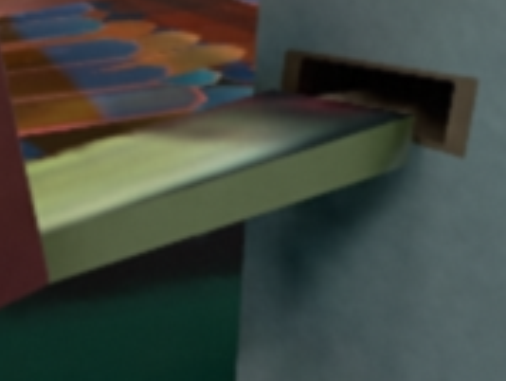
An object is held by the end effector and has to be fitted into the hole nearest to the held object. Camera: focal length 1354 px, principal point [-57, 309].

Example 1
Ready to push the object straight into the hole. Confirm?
No. Tilt the object's tail end 6 degrees up in the image and 2 degrees toward the camera, pivoting on its leading end. Move the object 2.0 mm up in the image and 2.3 mm toward the camera. Then slide it straight in.
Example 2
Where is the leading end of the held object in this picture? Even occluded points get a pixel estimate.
[341, 118]
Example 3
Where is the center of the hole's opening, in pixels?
[369, 91]
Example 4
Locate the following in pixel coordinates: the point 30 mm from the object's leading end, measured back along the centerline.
[59, 205]
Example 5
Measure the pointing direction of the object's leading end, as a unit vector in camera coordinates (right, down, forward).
[0.89, -0.29, 0.35]
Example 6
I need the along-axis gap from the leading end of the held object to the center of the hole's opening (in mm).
1.5 mm
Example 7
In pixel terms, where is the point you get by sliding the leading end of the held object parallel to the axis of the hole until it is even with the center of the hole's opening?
[354, 116]
